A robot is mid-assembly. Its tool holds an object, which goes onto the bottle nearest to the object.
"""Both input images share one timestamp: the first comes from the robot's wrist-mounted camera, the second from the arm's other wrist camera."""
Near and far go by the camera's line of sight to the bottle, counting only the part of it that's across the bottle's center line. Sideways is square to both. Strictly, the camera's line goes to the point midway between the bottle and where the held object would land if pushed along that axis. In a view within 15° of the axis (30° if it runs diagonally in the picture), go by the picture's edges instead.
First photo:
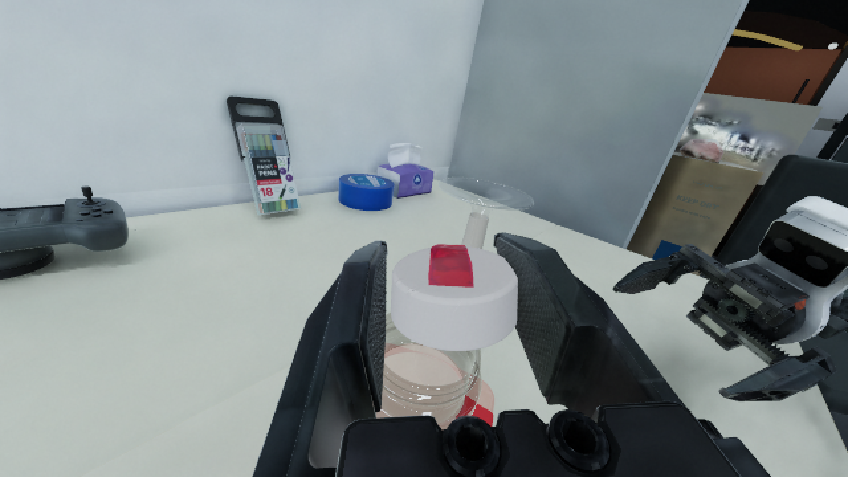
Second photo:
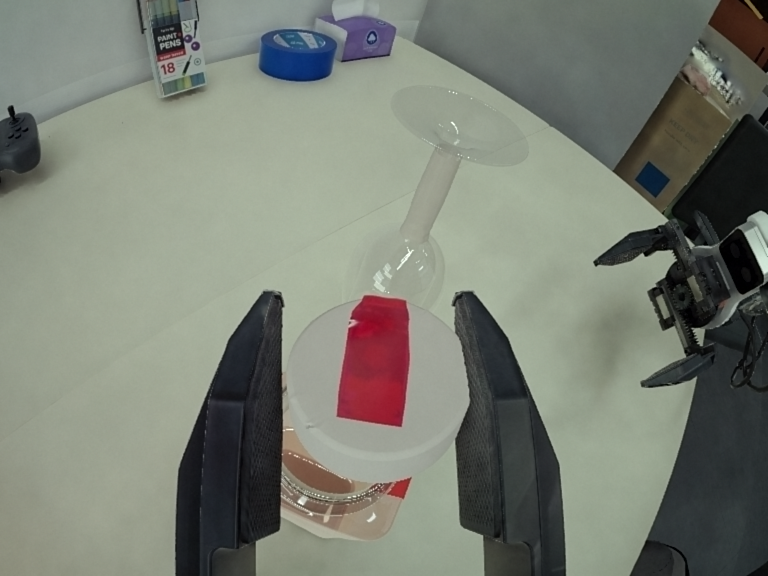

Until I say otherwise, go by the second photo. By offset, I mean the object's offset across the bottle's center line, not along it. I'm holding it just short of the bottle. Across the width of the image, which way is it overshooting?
To the right.

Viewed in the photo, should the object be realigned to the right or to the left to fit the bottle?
Left

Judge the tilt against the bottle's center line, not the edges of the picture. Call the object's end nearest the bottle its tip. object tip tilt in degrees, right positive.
11

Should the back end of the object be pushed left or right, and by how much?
Right, 11°

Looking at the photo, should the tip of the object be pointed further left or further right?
It should be pointed further left.

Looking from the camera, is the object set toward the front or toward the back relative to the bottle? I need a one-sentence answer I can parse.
It is set toward the back.

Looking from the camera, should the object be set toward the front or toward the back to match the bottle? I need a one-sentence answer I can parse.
It should be set toward the front.

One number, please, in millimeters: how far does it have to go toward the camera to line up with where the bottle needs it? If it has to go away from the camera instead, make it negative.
+8.1 mm
